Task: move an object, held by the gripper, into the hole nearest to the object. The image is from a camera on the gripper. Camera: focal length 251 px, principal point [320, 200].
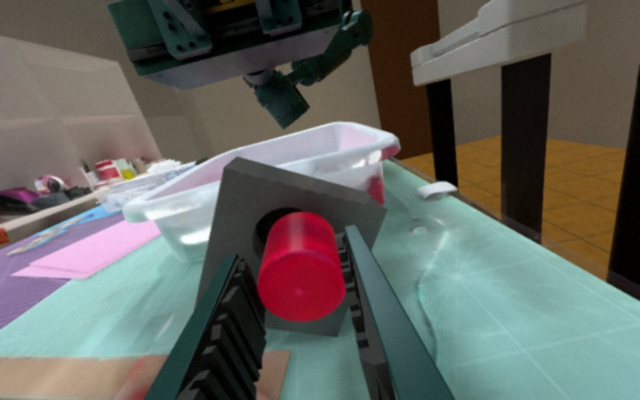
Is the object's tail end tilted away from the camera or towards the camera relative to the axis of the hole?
away
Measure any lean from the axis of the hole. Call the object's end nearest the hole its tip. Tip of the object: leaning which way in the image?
Right
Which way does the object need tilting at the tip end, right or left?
Left
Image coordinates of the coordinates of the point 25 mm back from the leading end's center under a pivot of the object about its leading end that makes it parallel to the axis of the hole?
[307, 276]
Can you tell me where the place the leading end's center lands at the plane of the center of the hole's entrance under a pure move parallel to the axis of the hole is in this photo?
[300, 233]
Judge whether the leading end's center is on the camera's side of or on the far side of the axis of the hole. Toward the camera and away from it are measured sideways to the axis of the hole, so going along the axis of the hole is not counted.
camera's side
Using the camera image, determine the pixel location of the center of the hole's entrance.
[286, 239]
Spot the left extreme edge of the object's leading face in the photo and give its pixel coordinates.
[267, 244]
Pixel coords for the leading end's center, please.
[301, 242]
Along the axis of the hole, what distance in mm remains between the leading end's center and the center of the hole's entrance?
8.1 mm
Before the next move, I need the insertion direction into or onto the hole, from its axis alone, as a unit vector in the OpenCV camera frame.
[-0.15, -0.30, 0.94]
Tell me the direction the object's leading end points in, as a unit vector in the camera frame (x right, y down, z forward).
[-0.07, -0.39, 0.92]
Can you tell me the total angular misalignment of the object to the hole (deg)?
7°
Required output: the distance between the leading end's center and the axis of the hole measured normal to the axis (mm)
6.7 mm
